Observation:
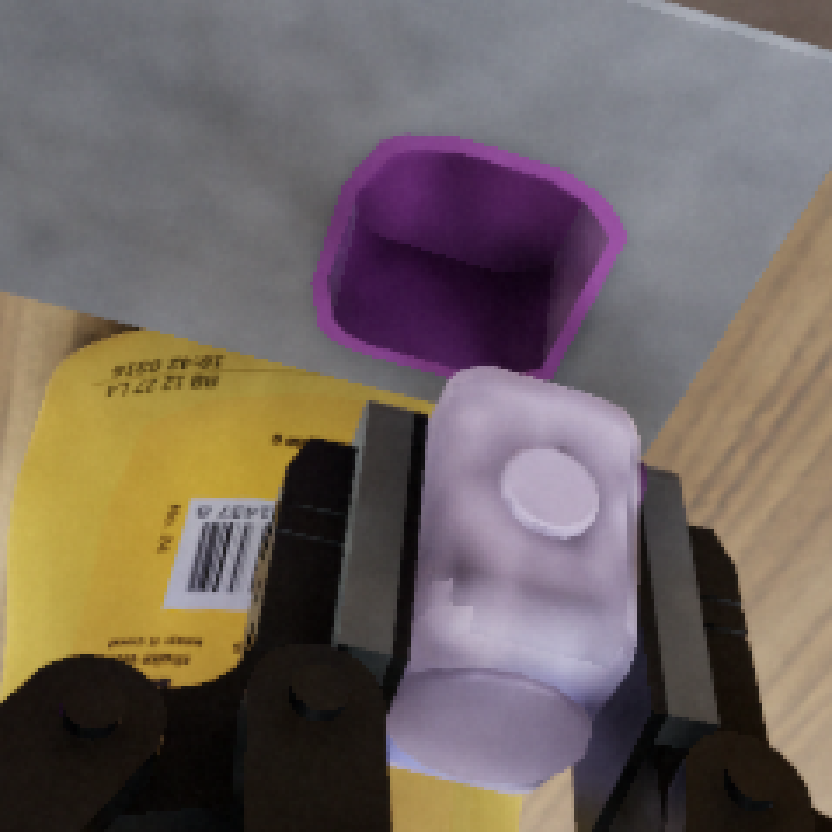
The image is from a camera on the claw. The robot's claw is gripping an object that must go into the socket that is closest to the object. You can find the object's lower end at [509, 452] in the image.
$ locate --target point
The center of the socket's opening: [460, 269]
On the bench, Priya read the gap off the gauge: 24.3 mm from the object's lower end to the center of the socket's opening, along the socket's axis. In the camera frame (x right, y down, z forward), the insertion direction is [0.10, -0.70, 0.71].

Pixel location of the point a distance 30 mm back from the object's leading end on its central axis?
[491, 694]
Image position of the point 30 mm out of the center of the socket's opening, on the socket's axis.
[428, 475]
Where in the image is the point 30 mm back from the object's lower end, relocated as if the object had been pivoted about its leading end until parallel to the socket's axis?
[480, 702]
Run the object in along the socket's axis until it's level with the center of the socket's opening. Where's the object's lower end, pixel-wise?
[529, 289]
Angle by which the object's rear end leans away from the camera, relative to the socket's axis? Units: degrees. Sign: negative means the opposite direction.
-3
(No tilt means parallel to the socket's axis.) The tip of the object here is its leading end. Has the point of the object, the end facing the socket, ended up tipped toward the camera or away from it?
Away from it
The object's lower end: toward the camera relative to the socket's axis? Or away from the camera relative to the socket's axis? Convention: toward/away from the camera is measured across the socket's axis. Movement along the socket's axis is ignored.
Away
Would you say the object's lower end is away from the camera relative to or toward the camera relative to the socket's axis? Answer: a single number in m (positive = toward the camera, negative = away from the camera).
-0.0019
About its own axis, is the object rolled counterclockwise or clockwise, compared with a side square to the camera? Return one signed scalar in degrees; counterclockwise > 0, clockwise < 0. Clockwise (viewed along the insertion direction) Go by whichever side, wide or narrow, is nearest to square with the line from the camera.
-15
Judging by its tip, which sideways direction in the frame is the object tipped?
Left
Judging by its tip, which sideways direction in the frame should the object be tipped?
Right
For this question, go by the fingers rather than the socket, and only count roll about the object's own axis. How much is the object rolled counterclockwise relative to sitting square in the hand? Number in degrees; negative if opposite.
-1
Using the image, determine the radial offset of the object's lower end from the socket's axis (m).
0.0089 m
